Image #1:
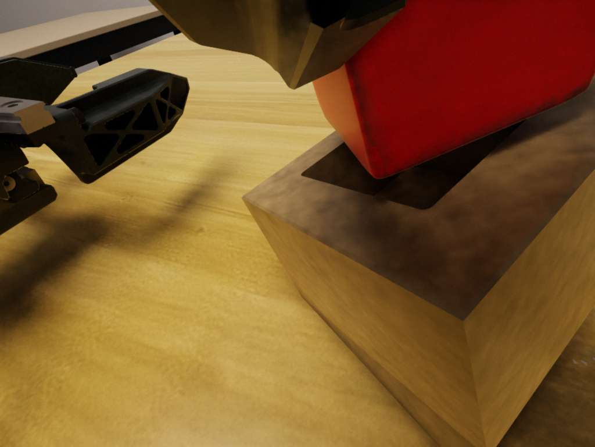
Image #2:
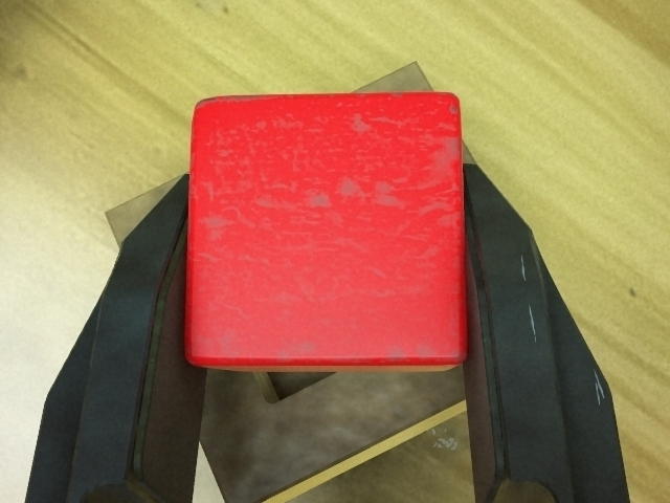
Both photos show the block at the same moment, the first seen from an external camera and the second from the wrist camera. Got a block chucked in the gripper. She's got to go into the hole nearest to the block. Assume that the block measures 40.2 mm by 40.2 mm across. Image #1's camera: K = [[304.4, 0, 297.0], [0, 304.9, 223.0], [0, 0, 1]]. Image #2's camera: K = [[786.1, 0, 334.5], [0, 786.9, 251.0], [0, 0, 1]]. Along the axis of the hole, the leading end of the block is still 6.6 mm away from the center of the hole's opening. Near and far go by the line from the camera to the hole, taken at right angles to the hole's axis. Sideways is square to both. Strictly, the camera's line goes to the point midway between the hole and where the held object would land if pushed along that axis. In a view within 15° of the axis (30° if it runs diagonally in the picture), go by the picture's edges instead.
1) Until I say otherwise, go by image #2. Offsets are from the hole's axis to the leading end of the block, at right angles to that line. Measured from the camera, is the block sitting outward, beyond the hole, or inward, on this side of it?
Inward
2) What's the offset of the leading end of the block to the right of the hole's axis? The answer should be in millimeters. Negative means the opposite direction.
4.2
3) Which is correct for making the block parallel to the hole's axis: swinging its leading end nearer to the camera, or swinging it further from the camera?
nearer
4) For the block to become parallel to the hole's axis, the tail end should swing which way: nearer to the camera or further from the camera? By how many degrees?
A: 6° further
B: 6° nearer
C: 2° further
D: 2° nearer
A
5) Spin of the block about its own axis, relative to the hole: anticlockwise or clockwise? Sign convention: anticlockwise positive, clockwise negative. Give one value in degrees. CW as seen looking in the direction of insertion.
-26
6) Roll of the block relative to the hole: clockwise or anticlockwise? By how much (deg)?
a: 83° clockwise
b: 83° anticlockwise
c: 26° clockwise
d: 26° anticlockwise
c
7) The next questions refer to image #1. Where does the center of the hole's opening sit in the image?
[406, 141]
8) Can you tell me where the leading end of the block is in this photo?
[425, 108]
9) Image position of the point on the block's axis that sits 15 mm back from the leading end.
[418, 36]
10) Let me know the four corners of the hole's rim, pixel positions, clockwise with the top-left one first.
[298, 175], [395, 104], [549, 97], [427, 211]
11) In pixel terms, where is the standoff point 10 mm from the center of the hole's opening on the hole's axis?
[397, 102]
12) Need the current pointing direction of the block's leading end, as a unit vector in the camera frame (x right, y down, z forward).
[0.35, 0.71, 0.61]
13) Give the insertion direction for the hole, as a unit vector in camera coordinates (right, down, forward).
[0.39, 0.76, 0.52]
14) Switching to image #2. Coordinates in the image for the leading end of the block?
[340, 266]
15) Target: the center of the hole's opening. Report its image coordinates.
[318, 267]
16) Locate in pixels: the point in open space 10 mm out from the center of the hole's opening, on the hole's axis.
[312, 254]
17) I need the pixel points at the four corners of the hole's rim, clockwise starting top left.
[187, 226], [364, 139], [457, 311], [268, 406]
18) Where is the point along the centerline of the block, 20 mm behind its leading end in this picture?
[333, 248]
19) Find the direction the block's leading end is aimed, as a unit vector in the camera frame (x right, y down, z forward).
[0.07, 0.17, 0.98]
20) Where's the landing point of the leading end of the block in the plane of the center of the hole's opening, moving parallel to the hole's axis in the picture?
[343, 275]
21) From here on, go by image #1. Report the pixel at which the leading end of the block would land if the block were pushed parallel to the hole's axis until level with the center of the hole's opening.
[429, 134]
